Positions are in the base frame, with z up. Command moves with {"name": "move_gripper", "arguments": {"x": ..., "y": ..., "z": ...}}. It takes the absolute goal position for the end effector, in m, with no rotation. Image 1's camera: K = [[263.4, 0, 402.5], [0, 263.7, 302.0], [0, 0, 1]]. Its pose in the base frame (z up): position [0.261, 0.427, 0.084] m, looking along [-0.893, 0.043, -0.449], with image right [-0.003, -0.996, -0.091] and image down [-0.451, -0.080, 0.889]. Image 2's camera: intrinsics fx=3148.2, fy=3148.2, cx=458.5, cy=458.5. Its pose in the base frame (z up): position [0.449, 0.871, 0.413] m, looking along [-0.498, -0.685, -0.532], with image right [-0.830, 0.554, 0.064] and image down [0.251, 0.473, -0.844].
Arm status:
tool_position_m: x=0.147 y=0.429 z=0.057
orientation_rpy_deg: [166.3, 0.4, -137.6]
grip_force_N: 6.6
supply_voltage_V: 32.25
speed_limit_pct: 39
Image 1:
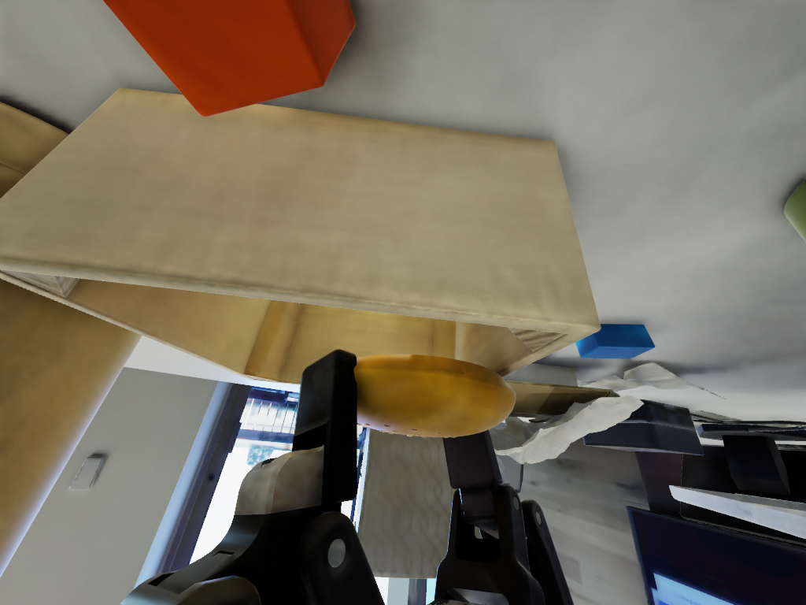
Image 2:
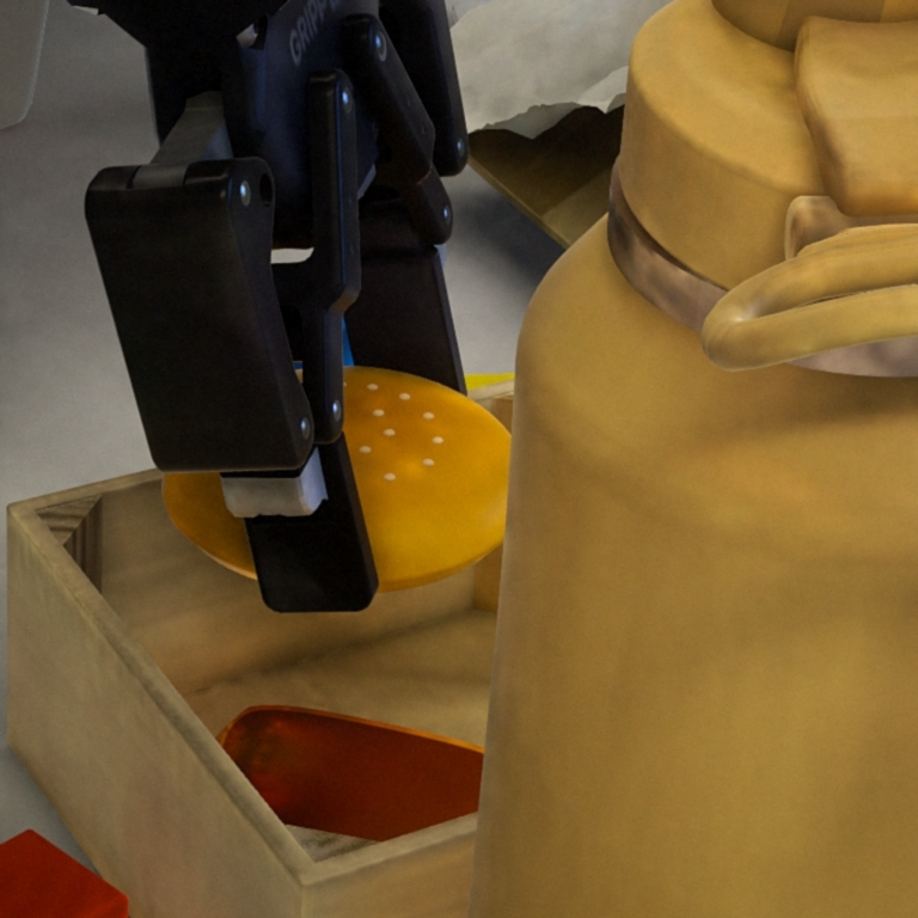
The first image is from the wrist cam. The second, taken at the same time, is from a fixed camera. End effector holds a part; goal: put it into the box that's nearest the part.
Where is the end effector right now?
x=0.147 y=0.429 z=0.057

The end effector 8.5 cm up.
{"name": "move_gripper", "arguments": {"x": 0.147, "y": 0.429, "z": 0.142}}

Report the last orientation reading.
[166.3, 0.4, -137.6]
